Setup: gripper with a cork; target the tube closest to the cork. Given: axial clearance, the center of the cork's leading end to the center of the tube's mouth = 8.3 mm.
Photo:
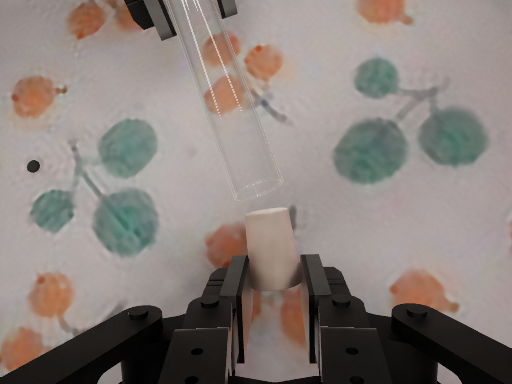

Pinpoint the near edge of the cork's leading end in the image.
(265, 213)

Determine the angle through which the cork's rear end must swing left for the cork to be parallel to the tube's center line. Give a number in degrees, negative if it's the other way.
-11

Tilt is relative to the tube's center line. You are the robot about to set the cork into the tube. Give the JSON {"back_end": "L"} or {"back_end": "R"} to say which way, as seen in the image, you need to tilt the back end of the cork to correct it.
{"back_end": "R"}

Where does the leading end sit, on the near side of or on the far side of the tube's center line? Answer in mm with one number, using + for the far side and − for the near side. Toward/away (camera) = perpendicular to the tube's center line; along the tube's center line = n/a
-0.5

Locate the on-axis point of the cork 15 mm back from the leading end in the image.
(272, 251)

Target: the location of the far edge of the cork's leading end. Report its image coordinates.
(266, 208)

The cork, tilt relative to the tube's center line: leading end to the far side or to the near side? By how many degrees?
17° to the near side

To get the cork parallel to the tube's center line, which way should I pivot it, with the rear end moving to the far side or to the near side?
Near side

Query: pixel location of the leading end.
(266, 211)

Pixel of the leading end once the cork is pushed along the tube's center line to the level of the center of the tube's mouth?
(258, 190)
